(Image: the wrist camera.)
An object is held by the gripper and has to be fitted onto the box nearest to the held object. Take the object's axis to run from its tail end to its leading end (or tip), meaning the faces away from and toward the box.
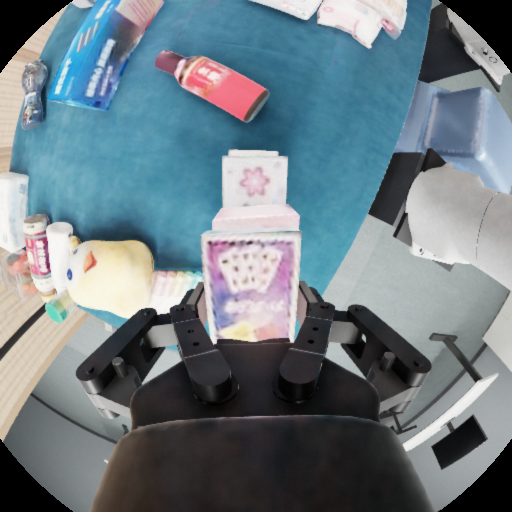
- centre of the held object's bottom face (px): (251,291)
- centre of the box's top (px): (253,276)
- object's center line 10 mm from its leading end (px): (251,297)
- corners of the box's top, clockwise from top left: (206,215), (300,215), (290,323), (217,323)
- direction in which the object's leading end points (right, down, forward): [-0.03, -0.26, 0.96]
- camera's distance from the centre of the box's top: 17.3 cm
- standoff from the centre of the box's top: 17.6 mm
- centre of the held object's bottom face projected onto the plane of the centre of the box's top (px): (251,279)
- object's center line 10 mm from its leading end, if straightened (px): (251,299)
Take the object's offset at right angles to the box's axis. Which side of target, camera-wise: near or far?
Far.
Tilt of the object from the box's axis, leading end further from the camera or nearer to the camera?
further
